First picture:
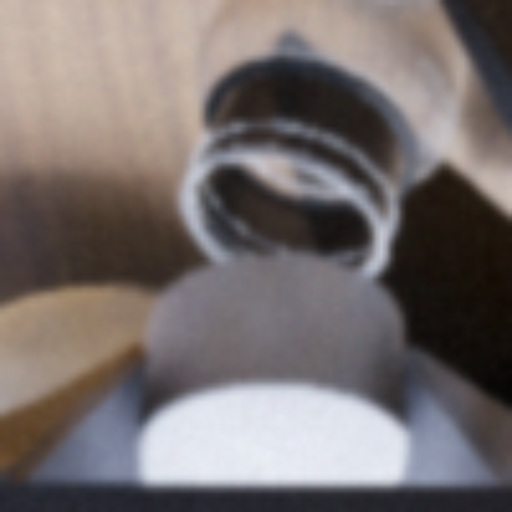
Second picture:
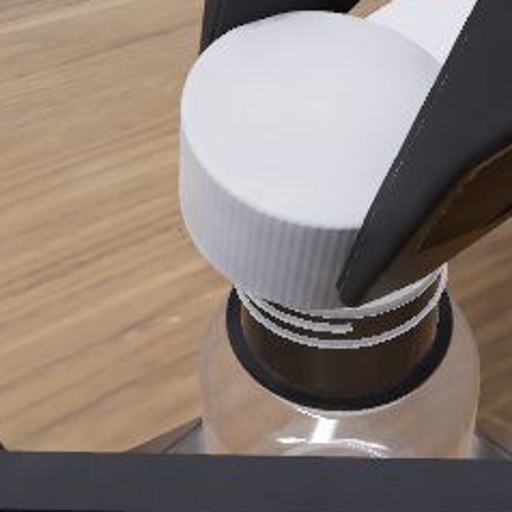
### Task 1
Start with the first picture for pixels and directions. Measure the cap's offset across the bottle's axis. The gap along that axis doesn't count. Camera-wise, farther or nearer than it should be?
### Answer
Farther
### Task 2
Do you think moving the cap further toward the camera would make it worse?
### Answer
No
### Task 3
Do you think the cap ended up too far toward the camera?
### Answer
No
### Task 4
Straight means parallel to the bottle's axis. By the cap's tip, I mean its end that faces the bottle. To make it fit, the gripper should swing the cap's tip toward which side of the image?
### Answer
Right
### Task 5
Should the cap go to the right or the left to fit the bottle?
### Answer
It should go to the left.
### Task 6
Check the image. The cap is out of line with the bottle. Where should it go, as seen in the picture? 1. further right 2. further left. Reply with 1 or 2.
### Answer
2
